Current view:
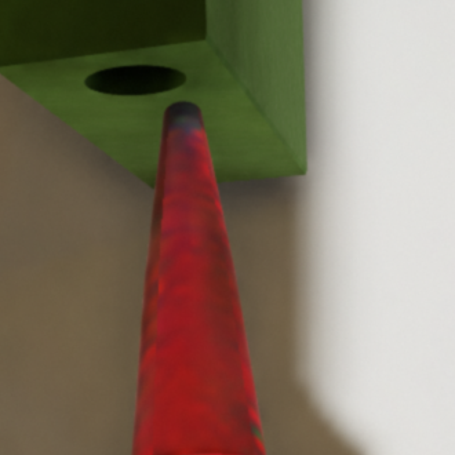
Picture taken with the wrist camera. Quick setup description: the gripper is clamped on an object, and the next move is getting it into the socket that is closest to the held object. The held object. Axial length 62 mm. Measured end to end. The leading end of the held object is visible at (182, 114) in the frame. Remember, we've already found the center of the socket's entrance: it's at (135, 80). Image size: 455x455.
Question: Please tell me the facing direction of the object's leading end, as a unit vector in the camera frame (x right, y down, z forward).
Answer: [0.00, -0.84, 0.54]

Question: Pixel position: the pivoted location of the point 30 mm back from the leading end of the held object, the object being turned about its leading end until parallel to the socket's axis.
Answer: (189, 429)

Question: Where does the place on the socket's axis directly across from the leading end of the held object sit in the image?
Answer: (136, 110)

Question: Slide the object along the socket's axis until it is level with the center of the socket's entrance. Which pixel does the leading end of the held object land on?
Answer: (181, 85)

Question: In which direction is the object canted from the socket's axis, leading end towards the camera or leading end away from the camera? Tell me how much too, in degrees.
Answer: away, 30°

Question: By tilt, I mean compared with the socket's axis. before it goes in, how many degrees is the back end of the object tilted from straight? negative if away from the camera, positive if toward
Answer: +30°

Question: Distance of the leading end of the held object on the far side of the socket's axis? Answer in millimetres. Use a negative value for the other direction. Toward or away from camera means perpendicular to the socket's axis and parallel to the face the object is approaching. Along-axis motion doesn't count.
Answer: 2
